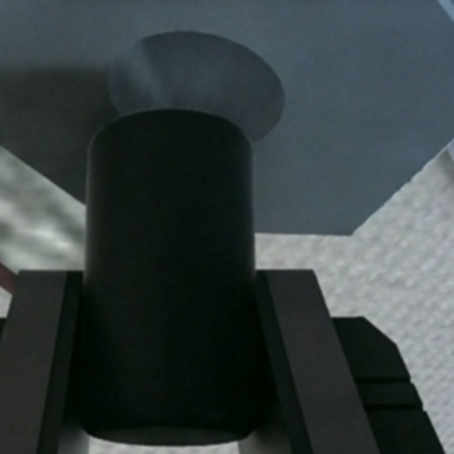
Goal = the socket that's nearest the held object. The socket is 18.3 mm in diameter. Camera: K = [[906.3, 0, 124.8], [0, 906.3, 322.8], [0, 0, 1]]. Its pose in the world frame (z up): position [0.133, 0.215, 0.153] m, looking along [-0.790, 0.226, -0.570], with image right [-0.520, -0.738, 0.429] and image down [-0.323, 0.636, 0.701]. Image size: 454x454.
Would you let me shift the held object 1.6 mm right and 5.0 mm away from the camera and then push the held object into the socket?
No. That move goes the wrong way. Swing the held object's tail end 10° left and 10° towards the camera, pivoting on its leading end. Shift the held object 1.6 mm right and 5.0 mm towards the camera. Then push it straight in.
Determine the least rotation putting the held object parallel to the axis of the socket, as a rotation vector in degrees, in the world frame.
[-2, 11, -8]
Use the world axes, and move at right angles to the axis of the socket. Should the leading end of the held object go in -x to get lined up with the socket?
no
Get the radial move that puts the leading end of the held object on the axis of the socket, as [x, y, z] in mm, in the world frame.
[3.2, -3.6, 2.2]
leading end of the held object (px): (170, 141)
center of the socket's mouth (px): (194, 96)
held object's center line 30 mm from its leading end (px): (167, 420)
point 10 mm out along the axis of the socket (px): (179, 176)
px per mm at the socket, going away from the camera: 6.4
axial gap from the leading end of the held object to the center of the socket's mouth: 2.4 mm
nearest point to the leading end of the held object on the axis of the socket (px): (191, 115)
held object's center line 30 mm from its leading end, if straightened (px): (117, 400)
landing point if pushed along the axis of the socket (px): (174, 123)
